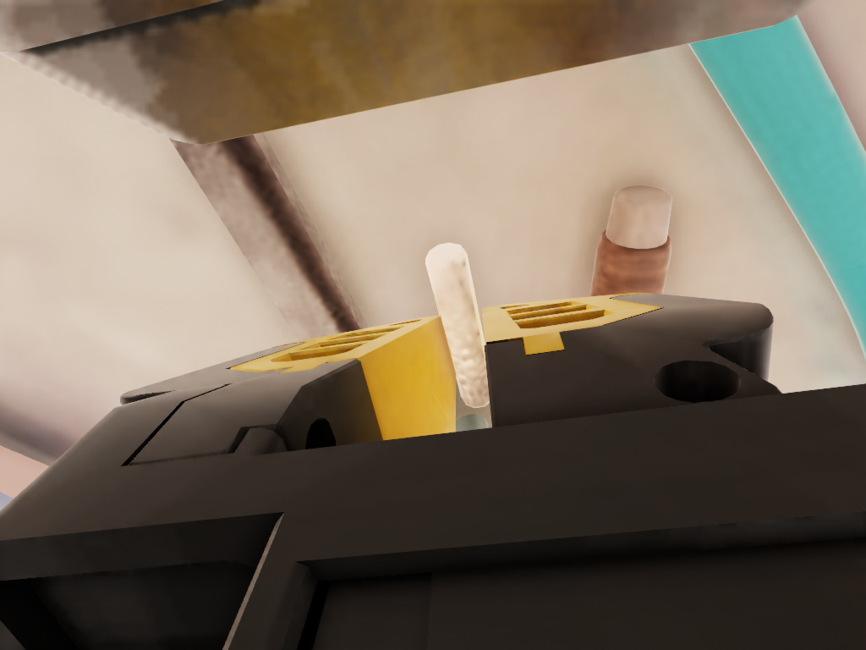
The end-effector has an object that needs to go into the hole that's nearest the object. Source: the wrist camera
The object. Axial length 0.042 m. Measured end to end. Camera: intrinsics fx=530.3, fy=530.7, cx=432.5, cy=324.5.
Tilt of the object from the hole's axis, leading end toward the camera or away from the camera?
away

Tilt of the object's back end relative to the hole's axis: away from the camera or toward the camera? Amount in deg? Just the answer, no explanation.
toward, 7 deg

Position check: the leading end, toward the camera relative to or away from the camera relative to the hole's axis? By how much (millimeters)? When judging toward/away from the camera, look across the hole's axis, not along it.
toward, 3.2 mm

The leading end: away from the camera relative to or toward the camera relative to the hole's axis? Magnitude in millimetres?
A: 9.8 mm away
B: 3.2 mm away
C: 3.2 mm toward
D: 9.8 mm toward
C
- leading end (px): (478, 397)
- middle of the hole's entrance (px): (470, 427)
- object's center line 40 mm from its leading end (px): (446, 261)
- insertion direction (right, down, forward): [0.21, 0.80, 0.56]
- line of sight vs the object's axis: 40 deg
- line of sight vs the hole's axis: 45 deg
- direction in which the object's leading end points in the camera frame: [0.20, 0.73, 0.65]
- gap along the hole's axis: 12.3 mm
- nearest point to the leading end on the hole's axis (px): (461, 392)
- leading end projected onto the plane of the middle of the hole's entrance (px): (486, 433)
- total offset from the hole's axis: 4.9 mm
